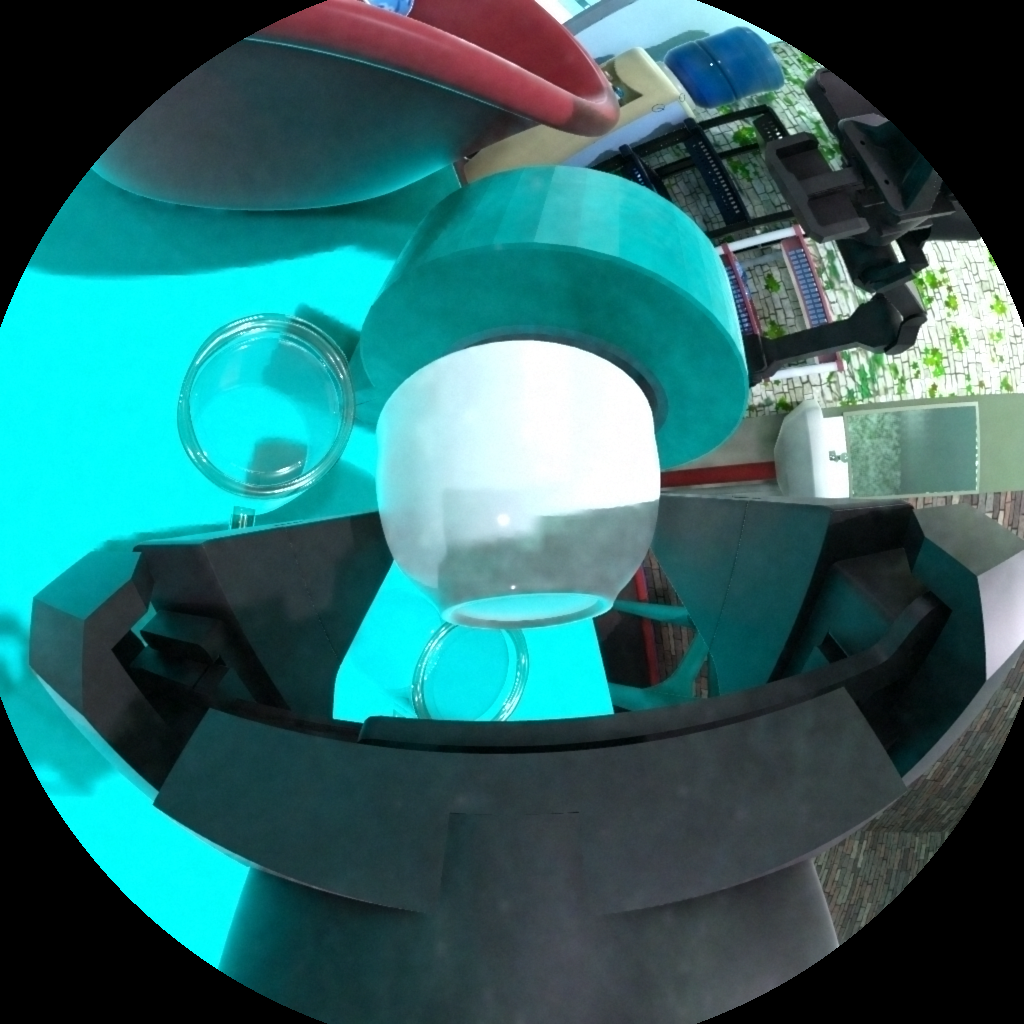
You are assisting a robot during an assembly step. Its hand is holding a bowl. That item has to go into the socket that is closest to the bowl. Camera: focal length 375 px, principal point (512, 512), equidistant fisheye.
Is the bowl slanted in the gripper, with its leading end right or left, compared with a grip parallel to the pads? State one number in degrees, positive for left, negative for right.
1
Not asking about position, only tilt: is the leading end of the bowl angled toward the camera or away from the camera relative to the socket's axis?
away
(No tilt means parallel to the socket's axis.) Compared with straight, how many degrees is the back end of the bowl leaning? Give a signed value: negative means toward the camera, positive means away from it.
-14°
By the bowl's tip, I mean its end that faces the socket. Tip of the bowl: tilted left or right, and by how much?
Left by 13°
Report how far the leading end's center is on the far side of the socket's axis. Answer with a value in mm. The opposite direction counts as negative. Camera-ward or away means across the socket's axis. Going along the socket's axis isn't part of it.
-23
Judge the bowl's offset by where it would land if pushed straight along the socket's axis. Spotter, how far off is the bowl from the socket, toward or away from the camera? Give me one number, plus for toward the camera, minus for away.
+23 mm
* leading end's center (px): (515, 450)
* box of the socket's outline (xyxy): [441, 334, 658, 451]
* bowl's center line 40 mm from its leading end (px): (524, 579)
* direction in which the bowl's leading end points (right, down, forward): [-0.05, -0.89, 0.46]
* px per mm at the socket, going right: 2.6
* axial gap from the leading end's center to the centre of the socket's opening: 31 mm
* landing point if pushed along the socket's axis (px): (532, 368)
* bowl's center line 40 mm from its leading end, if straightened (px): (490, 583)
